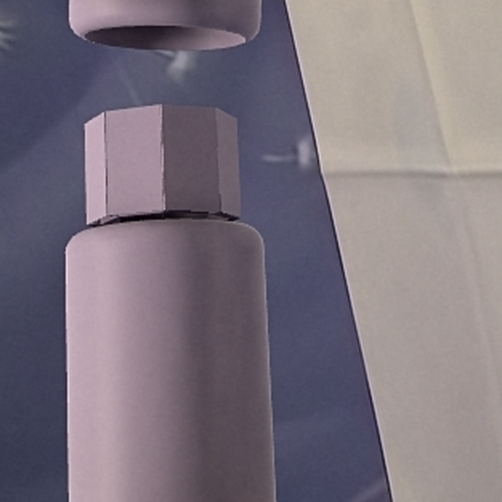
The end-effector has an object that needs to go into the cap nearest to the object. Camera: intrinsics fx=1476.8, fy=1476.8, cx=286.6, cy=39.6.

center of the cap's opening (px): [165, 38]
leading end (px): [161, 121]
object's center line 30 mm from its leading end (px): [169, 396]
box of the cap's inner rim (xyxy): [83, 24, 246, 49]
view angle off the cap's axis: 81 degrees
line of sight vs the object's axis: 78 degrees
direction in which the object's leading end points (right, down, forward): [-0.05, -0.96, 0.26]
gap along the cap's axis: 9.5 mm
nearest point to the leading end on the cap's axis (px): [163, 121]
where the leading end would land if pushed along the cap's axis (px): [162, 37]
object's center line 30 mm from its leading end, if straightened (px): [154, 396]
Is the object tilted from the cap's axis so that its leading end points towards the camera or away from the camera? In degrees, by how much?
away, 7 degrees
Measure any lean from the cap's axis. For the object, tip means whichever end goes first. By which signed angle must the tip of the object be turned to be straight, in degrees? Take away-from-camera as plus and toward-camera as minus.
-7°
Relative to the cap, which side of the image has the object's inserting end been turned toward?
Left
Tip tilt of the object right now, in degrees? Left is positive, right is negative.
+3°
